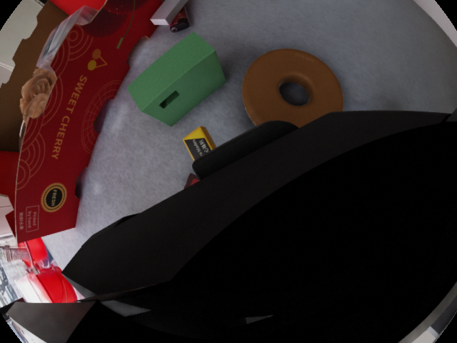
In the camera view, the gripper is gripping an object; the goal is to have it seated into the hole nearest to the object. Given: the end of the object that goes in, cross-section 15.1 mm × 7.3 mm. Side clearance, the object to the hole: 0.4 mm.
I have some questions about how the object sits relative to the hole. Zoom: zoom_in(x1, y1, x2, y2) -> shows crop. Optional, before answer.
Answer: zoom_in(120, 60, 220, 160)
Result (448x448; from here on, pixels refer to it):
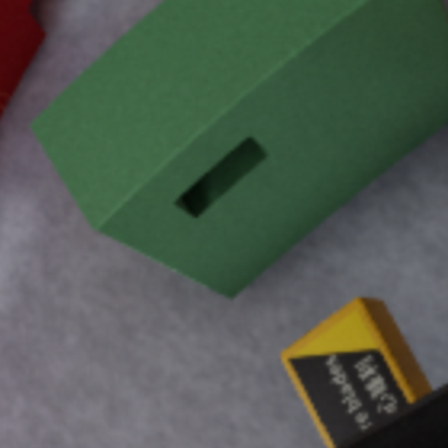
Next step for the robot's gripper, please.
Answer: Tilt the object's back end 8° right and 4° to the near side, pivoting on its leading end. Twist it 14° clockwise, as seen from its back end. Move the object 4.7 mm to the far side. Then guide it straight in.
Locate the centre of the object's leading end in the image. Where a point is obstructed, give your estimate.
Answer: (329, 325)
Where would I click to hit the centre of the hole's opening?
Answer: (221, 177)
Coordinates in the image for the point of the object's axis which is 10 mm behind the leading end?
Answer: (362, 386)
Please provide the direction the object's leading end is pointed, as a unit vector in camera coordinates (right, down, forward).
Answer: [-0.48, -0.87, 0.01]
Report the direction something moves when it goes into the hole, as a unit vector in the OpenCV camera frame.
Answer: [-0.61, -0.79, 0.08]
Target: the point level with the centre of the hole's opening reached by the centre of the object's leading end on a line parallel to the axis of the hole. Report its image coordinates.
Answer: (210, 166)
